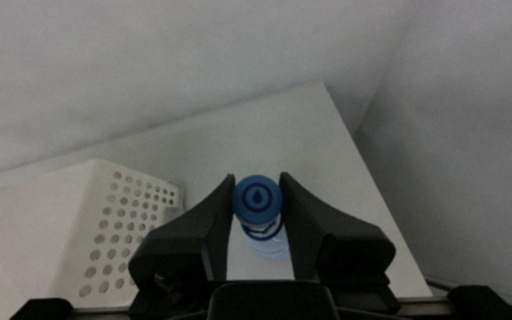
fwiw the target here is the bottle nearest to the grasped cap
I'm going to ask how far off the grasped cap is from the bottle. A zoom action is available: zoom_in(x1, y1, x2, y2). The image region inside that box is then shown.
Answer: zoom_in(230, 170, 330, 270)
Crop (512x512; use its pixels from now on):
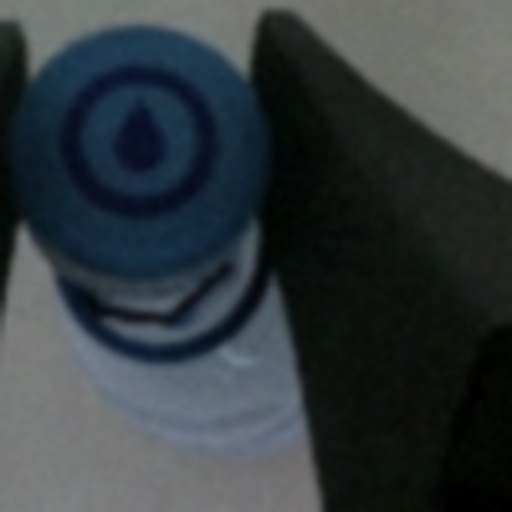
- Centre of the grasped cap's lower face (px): [137, 172]
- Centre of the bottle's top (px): [142, 222]
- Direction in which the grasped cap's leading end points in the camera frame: [-0.01, 0.52, 0.85]
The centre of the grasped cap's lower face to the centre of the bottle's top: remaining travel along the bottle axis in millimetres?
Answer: Hard to tell when looking along the axis: roughly 0 to 13 mm. A side view would help.
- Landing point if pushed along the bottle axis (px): [145, 179]
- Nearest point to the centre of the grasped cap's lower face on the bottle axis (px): [135, 217]
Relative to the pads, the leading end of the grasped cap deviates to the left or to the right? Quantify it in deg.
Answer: Right, 0.5 degrees
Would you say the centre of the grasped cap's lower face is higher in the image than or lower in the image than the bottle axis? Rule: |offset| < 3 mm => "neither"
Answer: Higher
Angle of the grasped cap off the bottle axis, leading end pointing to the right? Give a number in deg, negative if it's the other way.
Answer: -13.3
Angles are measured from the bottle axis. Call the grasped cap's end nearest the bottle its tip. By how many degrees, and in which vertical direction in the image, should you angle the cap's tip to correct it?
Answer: 4.5° up
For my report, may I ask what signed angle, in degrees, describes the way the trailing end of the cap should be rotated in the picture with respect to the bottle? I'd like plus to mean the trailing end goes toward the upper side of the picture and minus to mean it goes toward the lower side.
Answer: -4.5°
